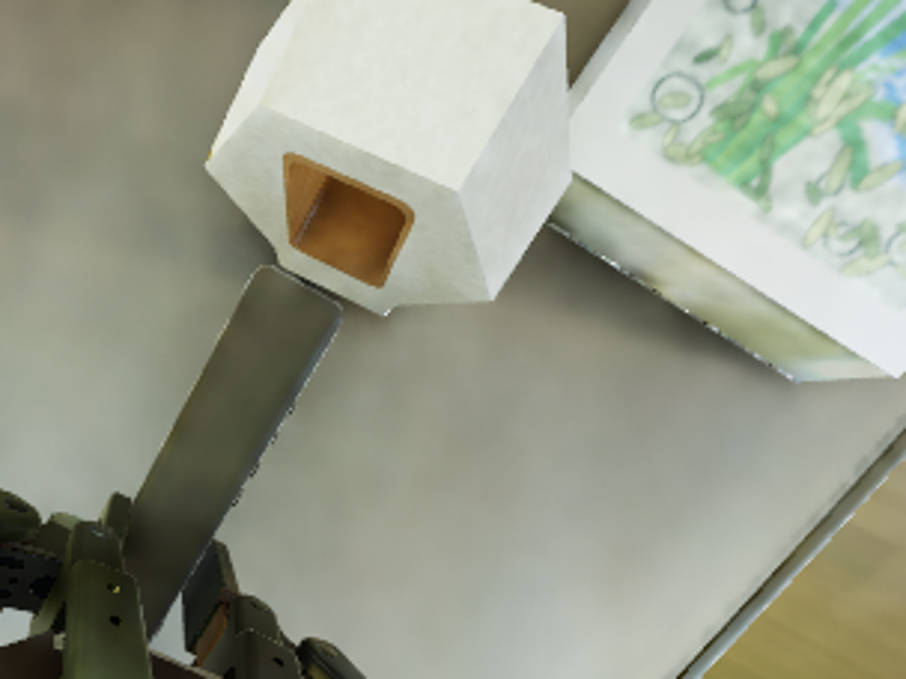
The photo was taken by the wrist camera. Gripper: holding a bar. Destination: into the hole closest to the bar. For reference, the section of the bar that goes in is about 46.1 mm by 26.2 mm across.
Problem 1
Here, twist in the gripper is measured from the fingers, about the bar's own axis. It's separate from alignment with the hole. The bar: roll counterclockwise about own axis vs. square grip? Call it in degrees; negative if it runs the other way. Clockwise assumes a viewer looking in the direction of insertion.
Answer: 12
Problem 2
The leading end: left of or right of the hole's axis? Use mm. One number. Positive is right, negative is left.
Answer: -1.1
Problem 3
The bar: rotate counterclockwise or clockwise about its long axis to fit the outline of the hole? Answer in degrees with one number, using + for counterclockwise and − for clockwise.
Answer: 8
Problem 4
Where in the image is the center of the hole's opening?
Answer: (340, 231)
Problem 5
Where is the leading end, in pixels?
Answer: (298, 300)
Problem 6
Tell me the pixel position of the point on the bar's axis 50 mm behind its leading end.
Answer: (212, 451)
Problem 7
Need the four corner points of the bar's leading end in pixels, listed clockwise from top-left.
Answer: (263, 257), (349, 306), (323, 332), (260, 296)
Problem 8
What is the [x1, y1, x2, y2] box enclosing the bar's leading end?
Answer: [260, 257, 349, 332]
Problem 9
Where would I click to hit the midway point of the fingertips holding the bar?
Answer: (156, 544)
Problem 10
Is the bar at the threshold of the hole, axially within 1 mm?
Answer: no
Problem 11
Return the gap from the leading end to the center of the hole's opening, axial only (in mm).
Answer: 20.1 mm
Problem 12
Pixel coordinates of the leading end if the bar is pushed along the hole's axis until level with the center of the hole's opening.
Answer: (336, 230)
